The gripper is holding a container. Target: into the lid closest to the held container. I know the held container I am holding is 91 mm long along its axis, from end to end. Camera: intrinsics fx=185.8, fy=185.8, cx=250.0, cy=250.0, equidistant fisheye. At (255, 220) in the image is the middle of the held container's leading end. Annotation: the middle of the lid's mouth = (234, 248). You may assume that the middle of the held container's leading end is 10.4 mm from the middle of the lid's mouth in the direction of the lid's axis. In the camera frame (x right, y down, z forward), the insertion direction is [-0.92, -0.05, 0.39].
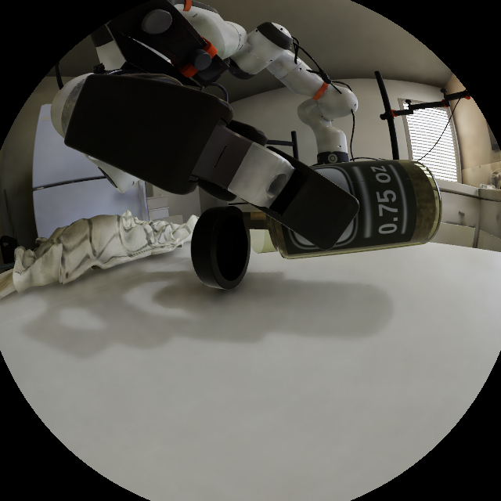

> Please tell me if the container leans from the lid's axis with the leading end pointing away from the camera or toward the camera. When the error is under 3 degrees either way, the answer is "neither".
Toward

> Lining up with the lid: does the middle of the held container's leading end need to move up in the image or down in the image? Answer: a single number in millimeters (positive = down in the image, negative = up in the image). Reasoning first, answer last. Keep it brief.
Leading end at (255, 220), lid at (234, 248)
Gap along the axis ≈ 10.4 mm
Pushed straight in, it lands at (237, 220)
Its miss has a component of 27.8 px up in the image
Scale that way ≈ 1.87 px/mm
Offset = 27.8 / 1.87 = 14.9 mm
Answer: 14.9

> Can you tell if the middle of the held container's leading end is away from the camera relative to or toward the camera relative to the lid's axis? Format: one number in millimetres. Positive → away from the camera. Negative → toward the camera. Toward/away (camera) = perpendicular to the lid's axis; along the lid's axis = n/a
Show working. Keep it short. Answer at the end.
Leading end at (255, 220), lid at (234, 248)
Gap along the axis ≈ 10.4 mm
Pushed straight in, it lands at (237, 220)
Its miss has a component of 2.0 px away from the camera
Scale that way ≈ 0.87 px/mm
Offset = 2.0 / 0.87 = 2.3 mm
Answer: 2.3
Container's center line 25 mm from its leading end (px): (303, 212)
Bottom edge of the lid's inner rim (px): (234, 280)
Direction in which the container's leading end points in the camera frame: [-0.94, 0.10, 0.33]
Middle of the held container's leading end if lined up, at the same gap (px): (252, 248)
